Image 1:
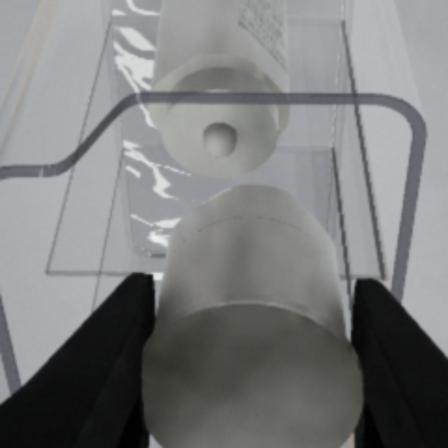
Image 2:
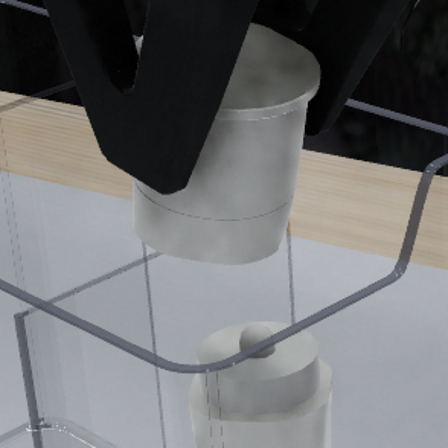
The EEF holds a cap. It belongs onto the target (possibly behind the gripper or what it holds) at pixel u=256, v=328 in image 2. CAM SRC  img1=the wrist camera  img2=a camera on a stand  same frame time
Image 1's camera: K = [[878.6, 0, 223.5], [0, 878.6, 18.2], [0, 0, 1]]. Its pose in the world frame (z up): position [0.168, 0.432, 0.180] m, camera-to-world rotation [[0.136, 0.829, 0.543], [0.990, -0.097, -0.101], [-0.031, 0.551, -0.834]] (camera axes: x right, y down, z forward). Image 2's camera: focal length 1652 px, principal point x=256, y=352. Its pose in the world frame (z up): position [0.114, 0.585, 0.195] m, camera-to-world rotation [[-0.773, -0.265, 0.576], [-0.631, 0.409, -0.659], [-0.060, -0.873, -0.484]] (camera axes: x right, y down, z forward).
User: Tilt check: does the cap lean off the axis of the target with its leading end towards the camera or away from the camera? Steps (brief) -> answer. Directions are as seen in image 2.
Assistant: Leading end at x=211, y=219
10 mm back along its center line: x=216, y=162
If it were straight, that would be at x=206, y=157
The difference has a component of 4.0 px towards the camera
At about 2.62 px/mm, that's 4.0 / 2.62 = 1.5 mm
Its rear end leans asin(1.5 / 10) = 9° that way, so its leading end points away from the camera
So: Away
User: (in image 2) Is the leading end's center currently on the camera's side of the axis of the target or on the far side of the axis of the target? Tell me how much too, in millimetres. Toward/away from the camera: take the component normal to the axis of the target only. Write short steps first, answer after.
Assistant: Image 2: leading end at x=211, y=219, target at x=256, y=328
Image 1: leading end at x=251, y=256, target at x=218, y=151
Let g be the gap along the axis, d the offset away from image 2's camera, and s the offset to the right in image 2
s ≈ -5.6 mm
In image 2 it looks 16.5 mm out along the axis: 0.88 g + 0.47 d + 0.01 s = 16.5
In image 1 it looks 5.4 mm across the axis (right is positive): -0.61 d - 0.79 s = 5.4
Solving: g = 19.7 mm, d = -1.6 mm
So: 1.6 mm to the camera's side
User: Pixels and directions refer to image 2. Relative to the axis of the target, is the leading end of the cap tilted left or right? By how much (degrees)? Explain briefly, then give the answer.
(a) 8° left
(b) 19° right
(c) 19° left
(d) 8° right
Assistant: Leading end at x=211, y=219
10 mm back along its center line: x=216, y=162
If it were straight, that would be at x=206, y=157
The difference has a component of 9.7 px right
At about 6.89 px/mm, that's 9.7 / 6.89 = 1.4 mm
Its rear end leans asin(1.4 / 10) = 8° that way, so its leading end points left
So: a
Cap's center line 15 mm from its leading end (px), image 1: x=249, y=329
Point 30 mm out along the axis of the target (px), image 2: x=244, y=147
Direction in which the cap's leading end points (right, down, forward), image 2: [-0.09, 0.79, 0.61]
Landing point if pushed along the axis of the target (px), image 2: x=220, y=336
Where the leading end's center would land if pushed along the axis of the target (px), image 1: x=251, y=162
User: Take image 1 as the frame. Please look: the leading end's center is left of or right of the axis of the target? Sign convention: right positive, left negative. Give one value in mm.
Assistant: 5.4
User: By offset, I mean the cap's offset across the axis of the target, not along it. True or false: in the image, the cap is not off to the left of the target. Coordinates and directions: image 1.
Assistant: True
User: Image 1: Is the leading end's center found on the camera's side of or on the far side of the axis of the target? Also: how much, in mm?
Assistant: 2.2 mm to the far side
